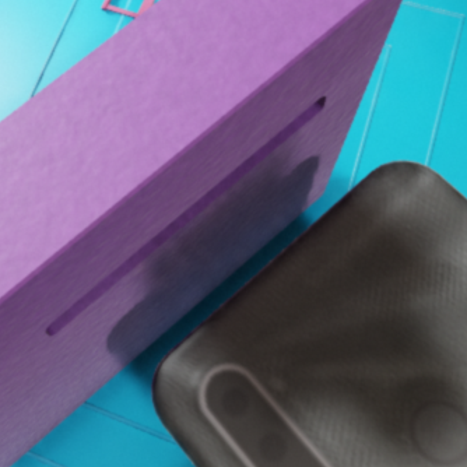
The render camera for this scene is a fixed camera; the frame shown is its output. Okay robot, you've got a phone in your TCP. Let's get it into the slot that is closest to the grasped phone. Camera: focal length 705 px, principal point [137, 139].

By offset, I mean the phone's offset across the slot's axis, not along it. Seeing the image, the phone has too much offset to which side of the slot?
The right
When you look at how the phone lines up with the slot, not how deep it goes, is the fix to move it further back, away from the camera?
No
